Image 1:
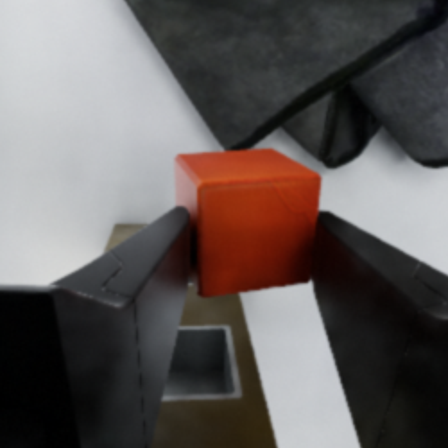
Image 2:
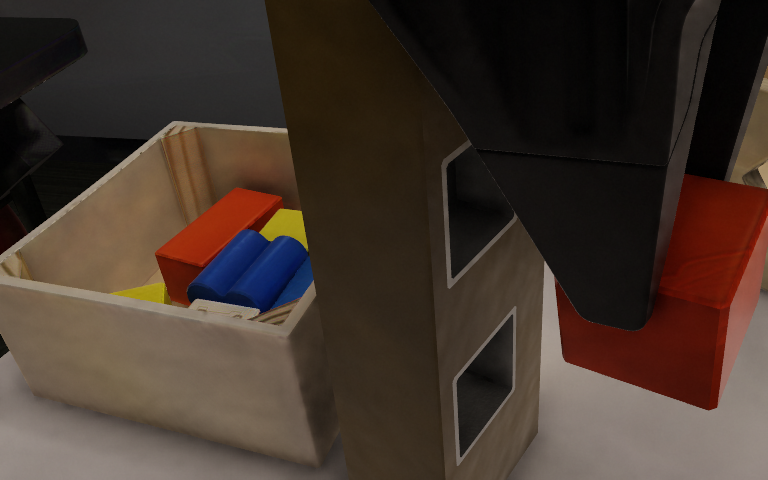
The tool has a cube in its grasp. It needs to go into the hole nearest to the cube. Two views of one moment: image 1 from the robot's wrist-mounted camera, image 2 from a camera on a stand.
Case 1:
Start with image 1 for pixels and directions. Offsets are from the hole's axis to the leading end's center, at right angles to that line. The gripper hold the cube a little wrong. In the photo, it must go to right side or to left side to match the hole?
Left side

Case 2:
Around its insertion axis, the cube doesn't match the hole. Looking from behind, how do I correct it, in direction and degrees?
Clockwise by 11.5°

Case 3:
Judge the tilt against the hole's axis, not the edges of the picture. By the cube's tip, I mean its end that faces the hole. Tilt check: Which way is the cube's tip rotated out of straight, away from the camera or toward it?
The tip is rotated 1.6° away from the camera.

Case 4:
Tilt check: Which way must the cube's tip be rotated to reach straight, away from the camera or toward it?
The tip must be rotated 1.6° toward the camera.

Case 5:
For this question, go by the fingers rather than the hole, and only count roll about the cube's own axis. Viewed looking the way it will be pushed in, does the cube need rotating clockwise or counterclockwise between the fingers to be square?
clockwise

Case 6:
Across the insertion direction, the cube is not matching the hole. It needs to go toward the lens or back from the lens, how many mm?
Back from the lens, 1.4 mm.
